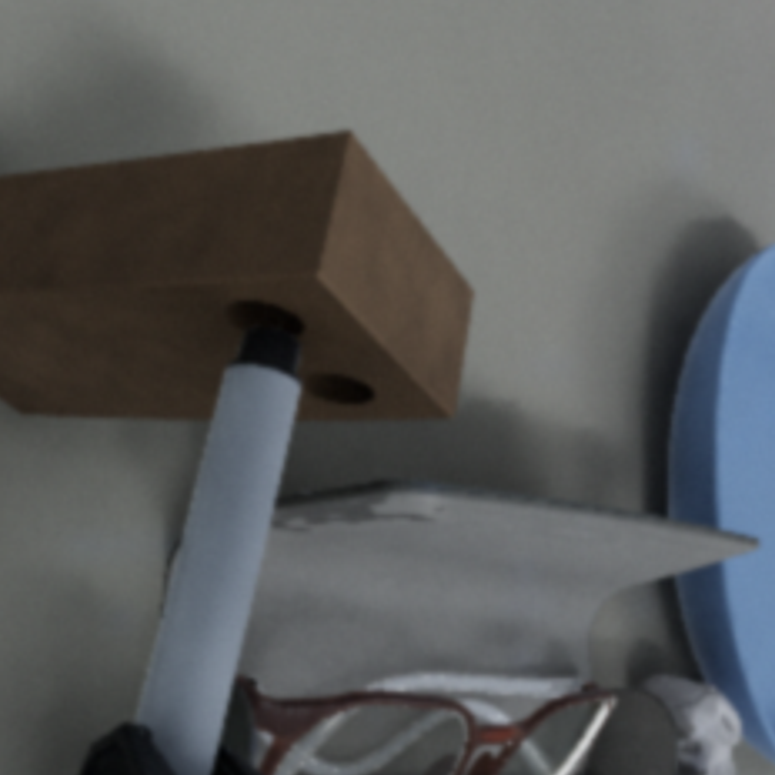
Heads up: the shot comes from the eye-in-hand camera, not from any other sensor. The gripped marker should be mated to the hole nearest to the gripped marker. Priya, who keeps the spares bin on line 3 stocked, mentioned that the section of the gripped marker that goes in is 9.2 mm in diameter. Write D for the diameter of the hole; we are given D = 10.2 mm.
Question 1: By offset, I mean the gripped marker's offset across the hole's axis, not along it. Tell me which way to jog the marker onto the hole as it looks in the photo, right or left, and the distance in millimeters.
Left, 2 millimeters
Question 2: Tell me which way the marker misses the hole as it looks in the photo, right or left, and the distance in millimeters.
Right, 2 millimeters
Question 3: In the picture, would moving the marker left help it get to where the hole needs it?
Yes
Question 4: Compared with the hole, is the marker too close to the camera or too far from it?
Too close
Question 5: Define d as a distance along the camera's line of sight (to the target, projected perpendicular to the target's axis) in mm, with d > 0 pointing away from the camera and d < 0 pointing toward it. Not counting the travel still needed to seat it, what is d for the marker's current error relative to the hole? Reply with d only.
-2
